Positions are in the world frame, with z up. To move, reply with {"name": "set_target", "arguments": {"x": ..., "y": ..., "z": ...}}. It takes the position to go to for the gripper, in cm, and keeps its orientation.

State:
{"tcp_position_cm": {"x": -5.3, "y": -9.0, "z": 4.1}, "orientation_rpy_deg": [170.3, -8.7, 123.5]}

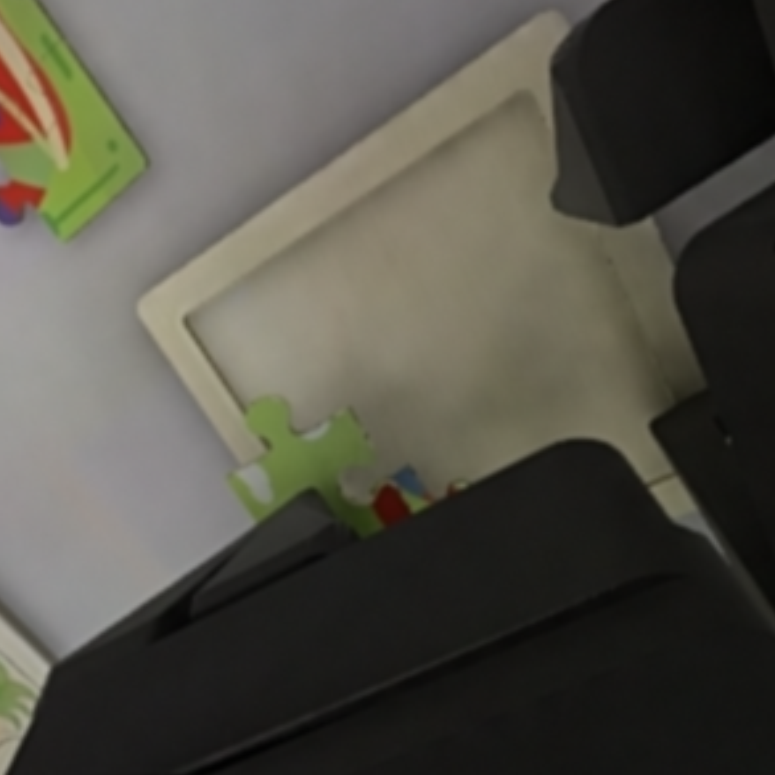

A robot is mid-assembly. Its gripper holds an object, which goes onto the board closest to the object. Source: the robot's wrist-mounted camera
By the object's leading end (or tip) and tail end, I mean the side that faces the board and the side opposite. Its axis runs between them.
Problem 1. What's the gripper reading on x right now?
-5.3
